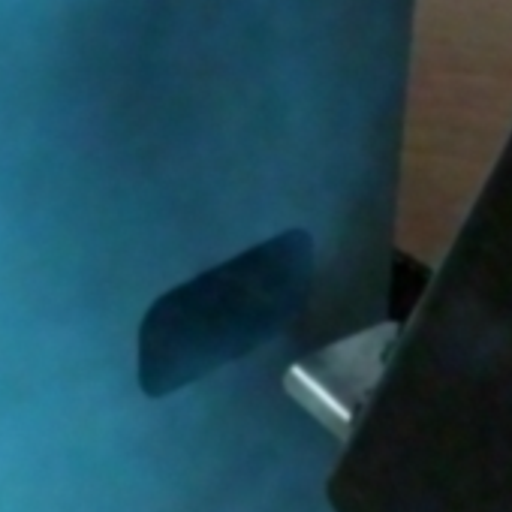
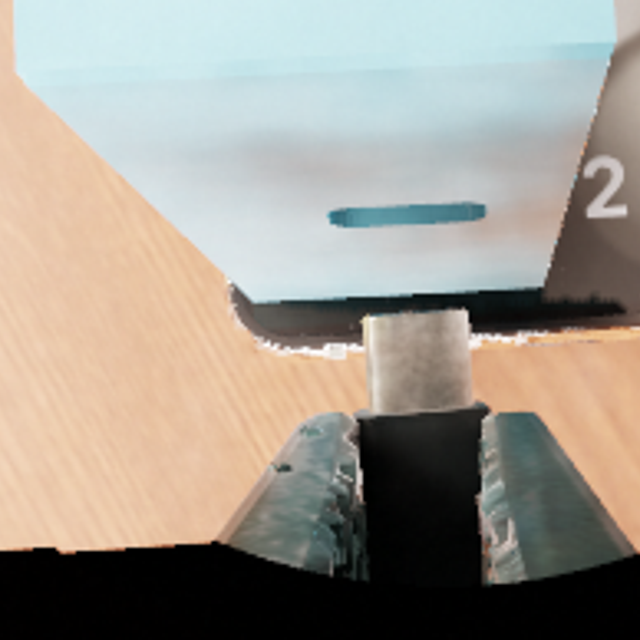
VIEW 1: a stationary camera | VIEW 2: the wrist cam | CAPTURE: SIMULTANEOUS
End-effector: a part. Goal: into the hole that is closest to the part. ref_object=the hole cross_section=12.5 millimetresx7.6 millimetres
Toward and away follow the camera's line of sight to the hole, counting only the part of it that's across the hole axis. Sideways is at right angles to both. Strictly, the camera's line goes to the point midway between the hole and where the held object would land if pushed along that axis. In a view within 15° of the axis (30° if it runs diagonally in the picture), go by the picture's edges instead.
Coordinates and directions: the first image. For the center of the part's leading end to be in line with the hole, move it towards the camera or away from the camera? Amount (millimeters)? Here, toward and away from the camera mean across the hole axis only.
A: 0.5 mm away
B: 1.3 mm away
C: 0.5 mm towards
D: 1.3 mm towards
B
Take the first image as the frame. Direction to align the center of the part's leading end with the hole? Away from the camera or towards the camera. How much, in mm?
1.3 mm away
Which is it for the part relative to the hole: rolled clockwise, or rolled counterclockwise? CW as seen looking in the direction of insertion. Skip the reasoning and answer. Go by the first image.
Clockwise
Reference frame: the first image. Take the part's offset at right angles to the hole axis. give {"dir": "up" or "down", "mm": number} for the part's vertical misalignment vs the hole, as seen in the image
{"dir": "up", "mm": 1.5}
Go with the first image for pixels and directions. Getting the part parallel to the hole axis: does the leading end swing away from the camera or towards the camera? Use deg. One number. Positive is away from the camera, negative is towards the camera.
+9.6
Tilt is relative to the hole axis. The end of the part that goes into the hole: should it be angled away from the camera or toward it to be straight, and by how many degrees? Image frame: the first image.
Away from the camera, 9.6°
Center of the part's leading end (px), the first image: (338, 352)
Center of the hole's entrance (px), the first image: (226, 313)
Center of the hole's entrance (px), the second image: (407, 215)
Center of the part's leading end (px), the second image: (415, 312)
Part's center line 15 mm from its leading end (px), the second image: (427, 503)
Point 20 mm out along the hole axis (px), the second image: (419, 468)
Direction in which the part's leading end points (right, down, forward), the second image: [-0.06, -0.99, -0.15]
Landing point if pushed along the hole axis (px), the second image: (410, 210)
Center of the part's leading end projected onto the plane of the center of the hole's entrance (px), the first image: (231, 284)
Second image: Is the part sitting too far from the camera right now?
No
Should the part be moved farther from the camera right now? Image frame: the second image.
Yes
